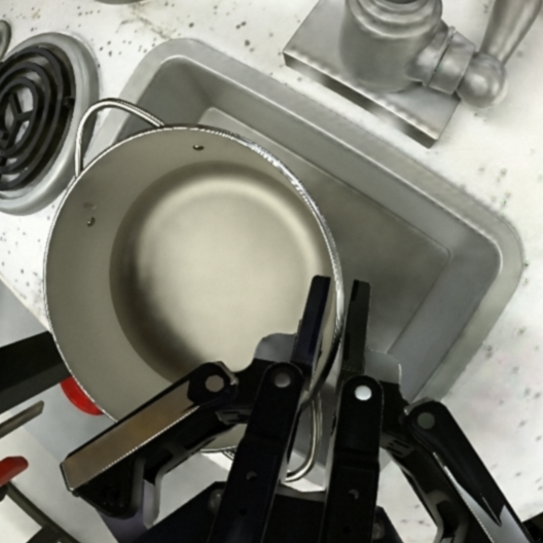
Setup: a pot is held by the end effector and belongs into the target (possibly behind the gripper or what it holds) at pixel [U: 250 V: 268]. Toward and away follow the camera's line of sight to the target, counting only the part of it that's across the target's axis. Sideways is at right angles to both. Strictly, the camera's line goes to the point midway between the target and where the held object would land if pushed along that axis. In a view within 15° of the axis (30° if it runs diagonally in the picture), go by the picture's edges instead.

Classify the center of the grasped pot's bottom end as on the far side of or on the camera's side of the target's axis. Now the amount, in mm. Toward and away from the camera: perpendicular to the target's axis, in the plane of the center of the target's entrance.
far side, 16.1 mm
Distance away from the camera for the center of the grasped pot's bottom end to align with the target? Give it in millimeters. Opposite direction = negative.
-16.1
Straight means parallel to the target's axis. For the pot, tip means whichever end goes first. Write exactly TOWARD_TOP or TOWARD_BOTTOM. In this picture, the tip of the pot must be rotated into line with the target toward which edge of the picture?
TOWARD_TOP
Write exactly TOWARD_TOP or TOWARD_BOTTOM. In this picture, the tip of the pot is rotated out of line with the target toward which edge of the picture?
TOWARD_BOTTOM
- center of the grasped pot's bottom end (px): [220, 279]
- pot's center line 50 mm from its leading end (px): [178, 293]
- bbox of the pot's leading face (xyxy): [135, 178, 321, 375]
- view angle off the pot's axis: 20.9°
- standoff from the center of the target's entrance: 5.3 mm
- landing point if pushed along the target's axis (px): [223, 278]
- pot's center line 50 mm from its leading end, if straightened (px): [180, 296]
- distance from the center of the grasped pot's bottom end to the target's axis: 16.1 mm
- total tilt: 1.6°
